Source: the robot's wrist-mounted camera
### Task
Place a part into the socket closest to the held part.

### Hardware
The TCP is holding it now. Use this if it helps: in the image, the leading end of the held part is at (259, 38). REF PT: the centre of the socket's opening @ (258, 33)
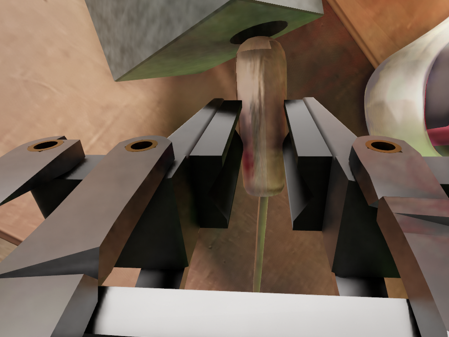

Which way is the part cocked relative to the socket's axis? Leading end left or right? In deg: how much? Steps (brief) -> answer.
Leading end at (259, 38)
50 mm back along its center line: (263, 155)
If it were straight, that would be at (285, 152)
The difference has a component of 22.5 px left
At about 2.16 px/mm, that's 22.5 / 2.16 = 10.4 mm
Its back end leans asin(10.4 / 50) = 12° that way, so its leading end points right
=> 12° right
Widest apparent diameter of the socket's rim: 61 px
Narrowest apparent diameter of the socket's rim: 15 px
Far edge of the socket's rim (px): (260, 40)
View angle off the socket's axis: 77°
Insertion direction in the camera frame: [-0.25, -0.94, -0.23]
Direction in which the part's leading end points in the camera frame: [-0.04, -0.97, -0.25]
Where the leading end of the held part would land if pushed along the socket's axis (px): (259, 35)
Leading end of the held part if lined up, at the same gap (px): (259, 36)
